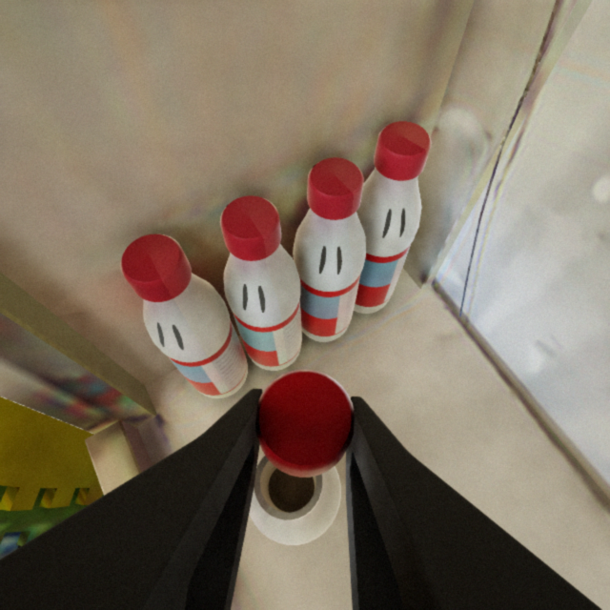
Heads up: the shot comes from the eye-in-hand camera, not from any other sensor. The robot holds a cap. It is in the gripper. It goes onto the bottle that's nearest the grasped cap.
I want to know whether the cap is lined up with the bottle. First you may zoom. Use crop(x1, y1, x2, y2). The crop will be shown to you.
crop(180, 300, 430, 550)
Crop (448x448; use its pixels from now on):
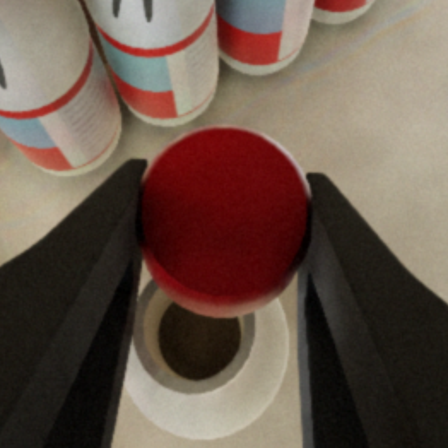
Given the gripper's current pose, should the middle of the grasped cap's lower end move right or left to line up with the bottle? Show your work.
Leading end at (222, 228), bottle at (193, 324)
Gap along the axis ≈ 22.4 mm
Pushed straight on, it lands at (223, 251)
Its miss has a component of 29.1 px right
Scale that way ≈ 5.73 px/mm
Offset = 29.1 / 5.73 = 5.1 mm
=> Left
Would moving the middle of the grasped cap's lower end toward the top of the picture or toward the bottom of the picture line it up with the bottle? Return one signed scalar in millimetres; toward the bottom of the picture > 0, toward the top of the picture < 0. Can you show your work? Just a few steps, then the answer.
Leading end at (222, 228), bottle at (193, 324)
Gap along the axis ≈ 22.4 mm
Pushed straight on, it lands at (223, 251)
Its miss has a component of 73.1 px toward the top of the picture
Scale that way ≈ 6.08 px/mm
Offset = 73.1 / 6.08 = 12.0 mm
=> 12.0
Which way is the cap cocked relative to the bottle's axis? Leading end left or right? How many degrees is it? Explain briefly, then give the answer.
Leading end at (222, 228)
10 mm back along its center line: (223, 215)
If it were straight, that would be at (222, 215)
The difference has a component of 1.4 px right
At about 7.17 px/mm, that's 1.4 / 7.17 = 0.2 mm
Its top leans asin(0.2 / 10) = 1° that way, so its leading end points left
=> Left, 1°
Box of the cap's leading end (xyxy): [139, 147, 305, 318]
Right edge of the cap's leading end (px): (305, 228)
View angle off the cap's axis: 10°
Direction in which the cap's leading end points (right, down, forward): [-0.02, 0.45, 0.89]
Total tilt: 1°
